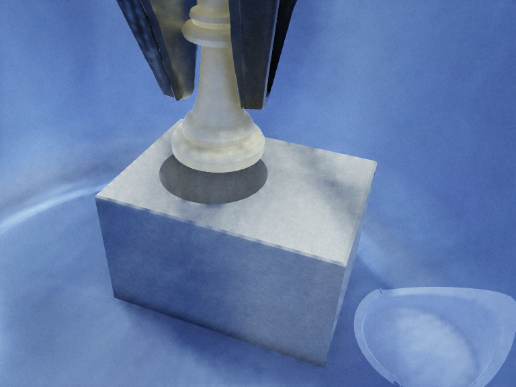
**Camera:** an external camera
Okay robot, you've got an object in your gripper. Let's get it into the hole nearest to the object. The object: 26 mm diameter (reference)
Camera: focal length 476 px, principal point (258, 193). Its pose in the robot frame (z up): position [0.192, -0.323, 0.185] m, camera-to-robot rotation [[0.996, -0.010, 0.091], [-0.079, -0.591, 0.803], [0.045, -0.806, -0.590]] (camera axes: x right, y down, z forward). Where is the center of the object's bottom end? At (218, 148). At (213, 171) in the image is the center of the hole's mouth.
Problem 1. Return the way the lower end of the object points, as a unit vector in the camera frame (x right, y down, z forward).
[-0.05, 0.82, 0.58]

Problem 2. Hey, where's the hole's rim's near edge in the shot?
(213, 204)

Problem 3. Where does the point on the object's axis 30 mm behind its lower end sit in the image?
(218, 42)

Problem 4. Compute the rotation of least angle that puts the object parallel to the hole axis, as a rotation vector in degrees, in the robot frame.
[1, 0, 0]

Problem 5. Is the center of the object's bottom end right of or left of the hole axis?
right

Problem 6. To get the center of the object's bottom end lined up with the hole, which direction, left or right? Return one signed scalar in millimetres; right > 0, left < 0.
-1

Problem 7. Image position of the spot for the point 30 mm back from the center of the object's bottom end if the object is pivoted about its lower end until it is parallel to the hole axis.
(217, 43)

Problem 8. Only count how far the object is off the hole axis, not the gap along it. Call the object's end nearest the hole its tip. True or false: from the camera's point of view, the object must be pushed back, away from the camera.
False

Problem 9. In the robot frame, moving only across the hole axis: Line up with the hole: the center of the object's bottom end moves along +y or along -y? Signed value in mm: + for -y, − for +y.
3

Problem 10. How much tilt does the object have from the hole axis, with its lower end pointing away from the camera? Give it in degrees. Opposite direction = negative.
-1

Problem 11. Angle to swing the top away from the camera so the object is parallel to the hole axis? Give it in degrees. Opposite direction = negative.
-1

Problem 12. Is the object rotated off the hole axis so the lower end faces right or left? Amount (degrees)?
0°

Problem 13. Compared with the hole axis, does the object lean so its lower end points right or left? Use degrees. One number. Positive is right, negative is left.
0

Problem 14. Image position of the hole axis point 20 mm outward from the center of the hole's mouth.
(213, 107)

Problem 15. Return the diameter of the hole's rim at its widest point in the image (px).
109 px

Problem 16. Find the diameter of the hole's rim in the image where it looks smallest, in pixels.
60 px

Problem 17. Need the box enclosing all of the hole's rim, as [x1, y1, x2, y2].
[159, 144, 267, 204]

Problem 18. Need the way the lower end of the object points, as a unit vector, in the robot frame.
[0.00, -0.02, -1.00]

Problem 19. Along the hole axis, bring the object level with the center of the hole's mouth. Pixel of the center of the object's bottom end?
(218, 165)

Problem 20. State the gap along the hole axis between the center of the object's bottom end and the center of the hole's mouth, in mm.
6 mm

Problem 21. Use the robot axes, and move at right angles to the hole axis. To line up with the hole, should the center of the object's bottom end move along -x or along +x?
-x

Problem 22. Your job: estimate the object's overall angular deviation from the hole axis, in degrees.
1°
